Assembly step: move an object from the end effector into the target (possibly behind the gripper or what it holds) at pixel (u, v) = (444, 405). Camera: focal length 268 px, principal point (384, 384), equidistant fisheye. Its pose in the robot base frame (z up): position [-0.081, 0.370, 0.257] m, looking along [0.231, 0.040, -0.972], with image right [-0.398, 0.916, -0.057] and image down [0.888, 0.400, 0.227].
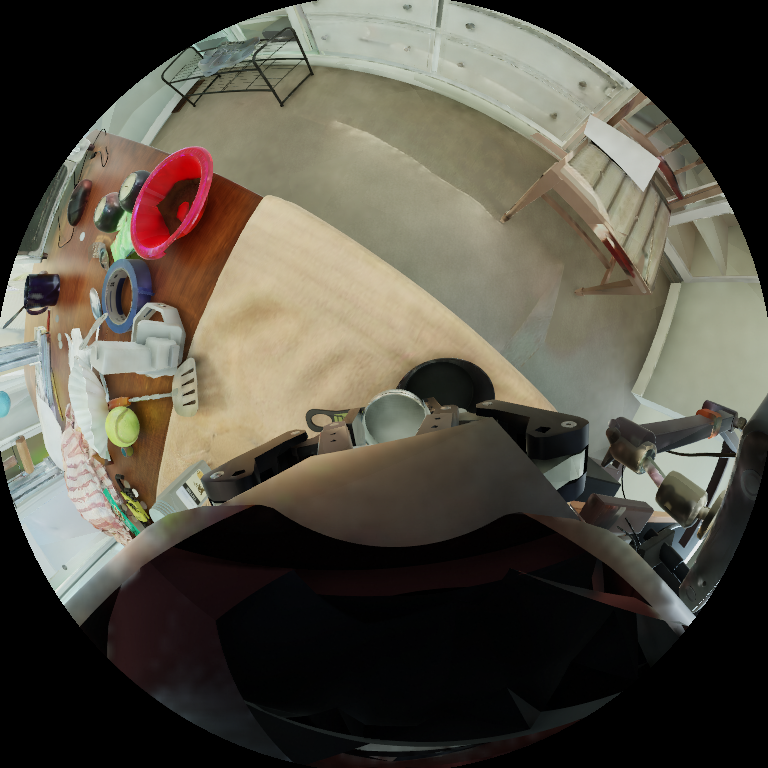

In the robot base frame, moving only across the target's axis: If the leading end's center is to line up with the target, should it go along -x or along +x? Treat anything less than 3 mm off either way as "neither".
-x
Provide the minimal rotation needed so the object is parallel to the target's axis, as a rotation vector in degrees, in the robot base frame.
[1, -1, 0]
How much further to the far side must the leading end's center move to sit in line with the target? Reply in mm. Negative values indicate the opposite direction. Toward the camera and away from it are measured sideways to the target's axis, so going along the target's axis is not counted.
18.0
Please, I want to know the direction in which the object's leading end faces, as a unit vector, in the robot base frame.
[-0.02, -0.01, -1.00]
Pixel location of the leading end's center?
(396, 419)
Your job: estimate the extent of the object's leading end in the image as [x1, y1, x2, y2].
[364, 388, 428, 447]
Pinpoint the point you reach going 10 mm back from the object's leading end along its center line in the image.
(395, 425)
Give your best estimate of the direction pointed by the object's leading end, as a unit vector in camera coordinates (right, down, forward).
[0.06, -0.25, 0.97]
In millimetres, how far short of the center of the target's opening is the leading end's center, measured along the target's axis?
52.7 mm
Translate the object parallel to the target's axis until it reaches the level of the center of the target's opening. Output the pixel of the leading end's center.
(397, 397)
